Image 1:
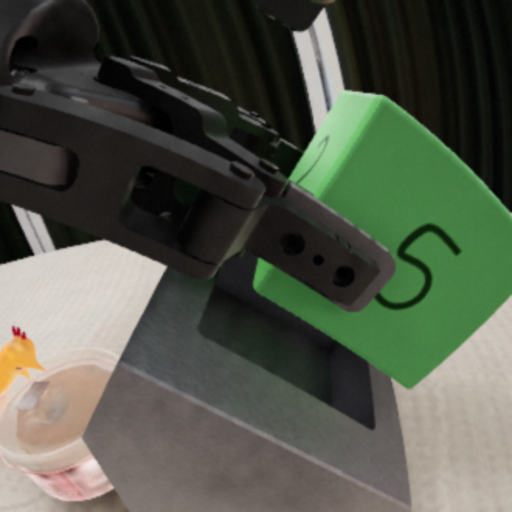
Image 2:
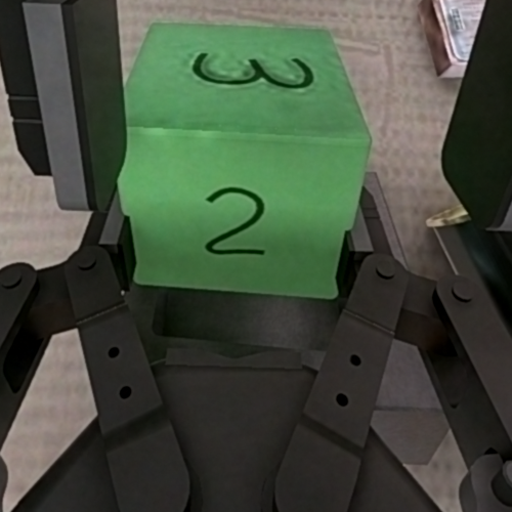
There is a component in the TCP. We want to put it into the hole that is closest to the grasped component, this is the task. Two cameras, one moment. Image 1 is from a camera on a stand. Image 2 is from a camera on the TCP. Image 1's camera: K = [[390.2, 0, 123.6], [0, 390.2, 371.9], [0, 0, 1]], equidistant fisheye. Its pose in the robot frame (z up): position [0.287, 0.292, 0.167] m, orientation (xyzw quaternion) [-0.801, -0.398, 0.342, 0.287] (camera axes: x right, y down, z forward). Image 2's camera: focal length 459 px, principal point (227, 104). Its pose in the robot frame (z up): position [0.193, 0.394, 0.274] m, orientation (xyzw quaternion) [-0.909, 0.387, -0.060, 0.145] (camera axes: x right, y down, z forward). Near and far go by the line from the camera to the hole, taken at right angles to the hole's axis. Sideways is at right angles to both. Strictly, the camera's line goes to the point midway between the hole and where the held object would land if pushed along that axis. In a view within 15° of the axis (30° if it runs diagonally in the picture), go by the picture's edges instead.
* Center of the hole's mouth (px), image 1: (300, 323)
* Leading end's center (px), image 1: (334, 292)
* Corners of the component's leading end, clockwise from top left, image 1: (258, 212), (382, 293), (415, 398), (251, 292)
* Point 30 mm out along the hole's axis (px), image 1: (345, 267)
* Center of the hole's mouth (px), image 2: (254, 254)
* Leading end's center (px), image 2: (234, 215)
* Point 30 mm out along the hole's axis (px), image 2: (257, 203)
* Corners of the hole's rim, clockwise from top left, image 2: (177, 186), (330, 190), (364, 353), (148, 344)
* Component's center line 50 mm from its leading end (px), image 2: (237, 114)
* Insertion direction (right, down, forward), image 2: [0.00, 0.83, 0.55]
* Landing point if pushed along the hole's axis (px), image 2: (234, 241)
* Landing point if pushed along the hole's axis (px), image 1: (312, 319)
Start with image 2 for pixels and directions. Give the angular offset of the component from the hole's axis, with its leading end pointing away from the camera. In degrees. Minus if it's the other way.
-1
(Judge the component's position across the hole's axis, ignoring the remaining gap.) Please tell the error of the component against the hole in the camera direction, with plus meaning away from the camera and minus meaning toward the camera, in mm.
+6.5 mm
